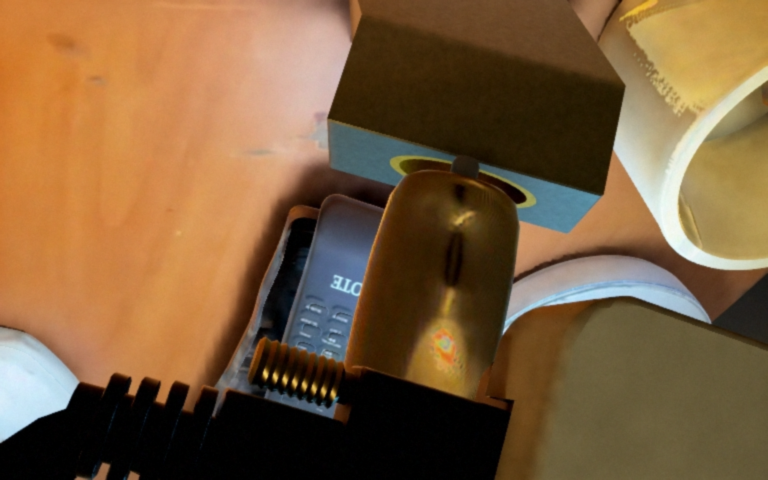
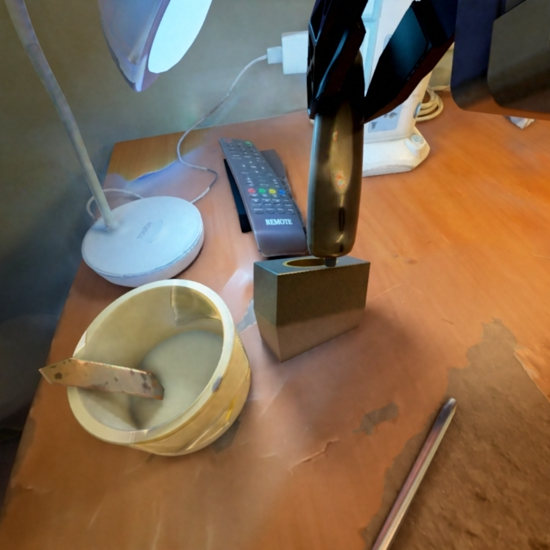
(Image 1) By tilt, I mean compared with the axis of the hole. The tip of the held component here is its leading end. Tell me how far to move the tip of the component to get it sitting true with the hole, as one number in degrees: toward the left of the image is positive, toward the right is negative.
-2°
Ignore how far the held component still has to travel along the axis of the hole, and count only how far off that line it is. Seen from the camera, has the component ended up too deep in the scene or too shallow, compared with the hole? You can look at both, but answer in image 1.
Too shallow
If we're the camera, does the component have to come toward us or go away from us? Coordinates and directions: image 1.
away from us
